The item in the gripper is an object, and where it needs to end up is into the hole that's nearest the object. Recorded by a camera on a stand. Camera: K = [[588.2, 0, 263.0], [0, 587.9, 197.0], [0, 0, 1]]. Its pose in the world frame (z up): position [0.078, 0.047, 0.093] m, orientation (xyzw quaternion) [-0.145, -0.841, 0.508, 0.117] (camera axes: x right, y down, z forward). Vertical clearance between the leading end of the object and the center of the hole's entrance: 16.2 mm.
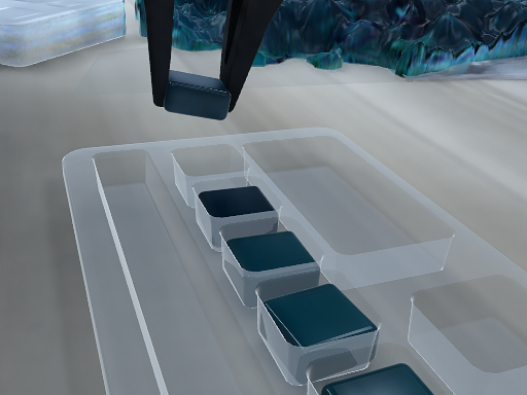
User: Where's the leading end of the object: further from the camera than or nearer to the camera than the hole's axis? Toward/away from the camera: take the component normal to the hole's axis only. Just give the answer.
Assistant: further

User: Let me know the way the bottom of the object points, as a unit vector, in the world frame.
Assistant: [0.20, 0.02, -0.98]

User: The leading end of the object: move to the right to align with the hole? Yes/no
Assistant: yes

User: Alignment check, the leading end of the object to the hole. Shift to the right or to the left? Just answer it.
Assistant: right

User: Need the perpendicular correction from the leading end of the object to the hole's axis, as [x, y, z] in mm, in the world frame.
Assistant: [-4.8, 5.4, 0.0]

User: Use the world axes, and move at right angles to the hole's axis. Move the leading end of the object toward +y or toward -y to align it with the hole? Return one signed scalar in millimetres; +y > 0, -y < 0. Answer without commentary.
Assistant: 5.4

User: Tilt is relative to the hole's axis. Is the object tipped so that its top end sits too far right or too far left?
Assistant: right

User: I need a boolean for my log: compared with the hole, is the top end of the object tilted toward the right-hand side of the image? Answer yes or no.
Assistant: yes

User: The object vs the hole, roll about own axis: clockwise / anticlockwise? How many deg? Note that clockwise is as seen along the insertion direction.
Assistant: clockwise, 8.7°

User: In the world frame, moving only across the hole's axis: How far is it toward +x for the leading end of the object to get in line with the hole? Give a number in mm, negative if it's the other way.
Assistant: -4.8

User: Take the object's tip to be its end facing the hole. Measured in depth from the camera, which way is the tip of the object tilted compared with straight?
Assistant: Toward the camera

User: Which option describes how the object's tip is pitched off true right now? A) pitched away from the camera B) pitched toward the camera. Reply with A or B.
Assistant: B

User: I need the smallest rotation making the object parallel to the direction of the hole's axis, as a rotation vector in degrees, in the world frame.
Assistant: [-1, 12, 0]
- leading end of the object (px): (191, 109)
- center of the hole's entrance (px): (210, 159)
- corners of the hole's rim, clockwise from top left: (169, 149), (230, 143), (252, 169), (186, 177)
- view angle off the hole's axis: 66.3°
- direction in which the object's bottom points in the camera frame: [-0.23, 0.90, 0.36]
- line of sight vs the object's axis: 75.7°
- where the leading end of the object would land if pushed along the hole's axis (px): (192, 154)
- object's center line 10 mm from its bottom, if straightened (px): (191, 79)
